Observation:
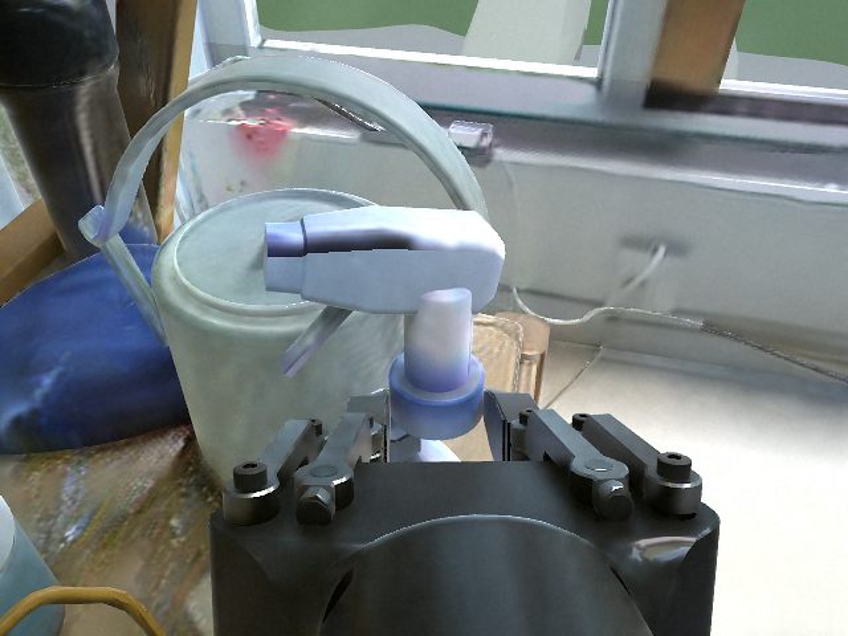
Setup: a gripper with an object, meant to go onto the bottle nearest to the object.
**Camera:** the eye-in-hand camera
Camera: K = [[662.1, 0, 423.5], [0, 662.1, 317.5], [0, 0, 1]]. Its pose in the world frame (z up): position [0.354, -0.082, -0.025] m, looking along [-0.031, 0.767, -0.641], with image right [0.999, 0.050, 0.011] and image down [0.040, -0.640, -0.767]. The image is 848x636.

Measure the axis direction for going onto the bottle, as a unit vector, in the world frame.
[0.00, 0.00, -1.00]
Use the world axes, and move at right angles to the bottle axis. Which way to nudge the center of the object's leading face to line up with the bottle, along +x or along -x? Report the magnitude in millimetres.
17 mm -x
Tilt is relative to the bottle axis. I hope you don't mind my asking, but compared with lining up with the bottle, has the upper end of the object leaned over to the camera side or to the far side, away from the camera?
Far side
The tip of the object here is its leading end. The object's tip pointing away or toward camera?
toward
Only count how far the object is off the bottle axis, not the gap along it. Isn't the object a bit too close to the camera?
Yes
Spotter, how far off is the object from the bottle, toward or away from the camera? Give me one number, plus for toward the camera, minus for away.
+5 mm
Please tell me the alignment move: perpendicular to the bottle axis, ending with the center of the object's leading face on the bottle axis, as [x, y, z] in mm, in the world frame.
[-17.2, 4.3, 0.0]
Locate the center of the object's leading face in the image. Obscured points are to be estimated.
[436, 407]
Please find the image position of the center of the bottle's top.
[388, 414]
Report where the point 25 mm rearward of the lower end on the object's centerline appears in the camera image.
[437, 349]
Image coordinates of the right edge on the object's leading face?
[482, 406]
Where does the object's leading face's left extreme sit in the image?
[389, 407]
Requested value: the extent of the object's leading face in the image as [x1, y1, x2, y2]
[389, 377, 482, 440]
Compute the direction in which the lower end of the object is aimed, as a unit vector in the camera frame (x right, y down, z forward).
[-0.01, 0.82, 0.57]
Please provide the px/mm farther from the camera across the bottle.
2.1
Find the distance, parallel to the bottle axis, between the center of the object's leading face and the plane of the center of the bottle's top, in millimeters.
10 mm
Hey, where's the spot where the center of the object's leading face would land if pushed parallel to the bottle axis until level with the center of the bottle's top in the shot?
[435, 426]
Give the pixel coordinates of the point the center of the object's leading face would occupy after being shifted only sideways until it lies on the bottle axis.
[387, 395]
